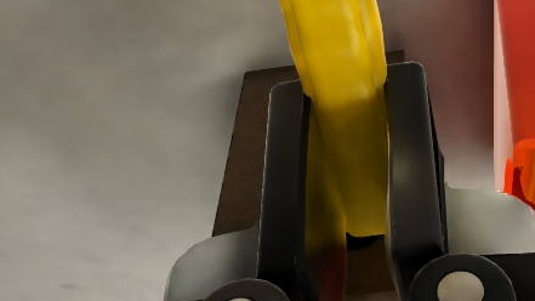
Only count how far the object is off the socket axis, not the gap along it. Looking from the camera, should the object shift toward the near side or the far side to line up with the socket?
Far side
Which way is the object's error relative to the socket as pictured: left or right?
Right
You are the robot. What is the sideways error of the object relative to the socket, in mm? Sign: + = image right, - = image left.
+5 mm
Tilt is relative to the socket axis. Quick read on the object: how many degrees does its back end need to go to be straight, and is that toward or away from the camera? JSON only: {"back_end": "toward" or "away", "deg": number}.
{"back_end": "toward", "deg": 4.8}
